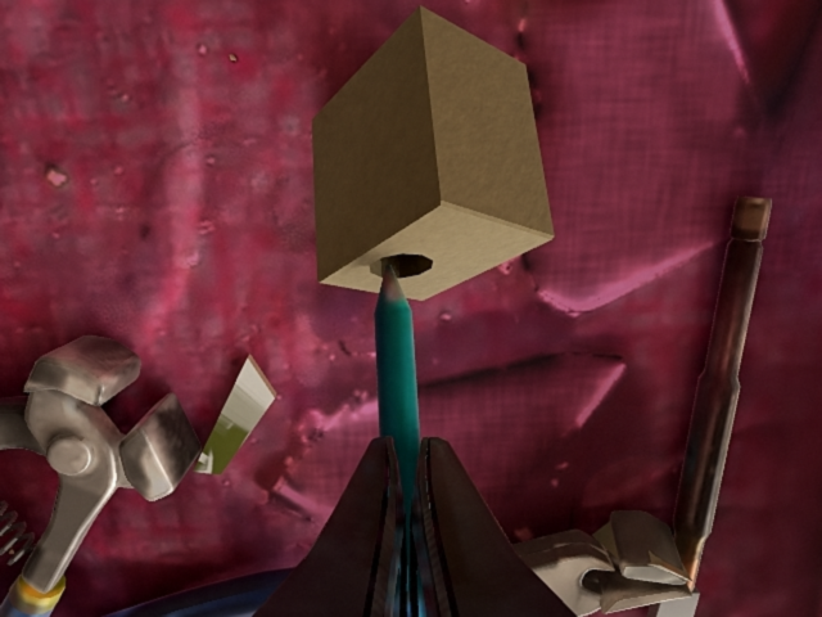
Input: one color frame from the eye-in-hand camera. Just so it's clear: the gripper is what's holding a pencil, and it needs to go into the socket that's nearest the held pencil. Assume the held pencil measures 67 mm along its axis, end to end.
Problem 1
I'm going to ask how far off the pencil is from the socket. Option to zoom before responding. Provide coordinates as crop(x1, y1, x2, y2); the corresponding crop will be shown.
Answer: crop(220, 200, 470, 450)
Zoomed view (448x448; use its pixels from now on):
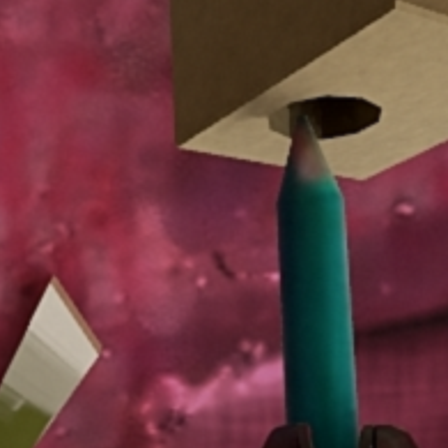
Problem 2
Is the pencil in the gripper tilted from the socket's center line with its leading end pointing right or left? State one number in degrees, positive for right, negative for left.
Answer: +1
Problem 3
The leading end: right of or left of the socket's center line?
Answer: left
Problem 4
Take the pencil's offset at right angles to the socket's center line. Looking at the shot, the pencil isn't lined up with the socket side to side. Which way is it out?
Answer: Left
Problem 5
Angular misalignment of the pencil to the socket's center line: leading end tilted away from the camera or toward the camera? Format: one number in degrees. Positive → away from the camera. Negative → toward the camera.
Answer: 0
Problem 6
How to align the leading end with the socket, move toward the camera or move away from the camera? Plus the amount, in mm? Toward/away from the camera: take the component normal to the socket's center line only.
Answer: away, 3.0 mm
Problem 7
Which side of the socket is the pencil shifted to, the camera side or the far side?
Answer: The camera side, 3.0 mm.
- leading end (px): (302,116)
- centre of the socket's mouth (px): (325,118)
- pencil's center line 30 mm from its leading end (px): (317,413)
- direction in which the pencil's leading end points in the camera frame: [-0.06, -0.95, 0.31]
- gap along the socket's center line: 0.8 mm
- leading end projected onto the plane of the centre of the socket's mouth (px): (301,109)
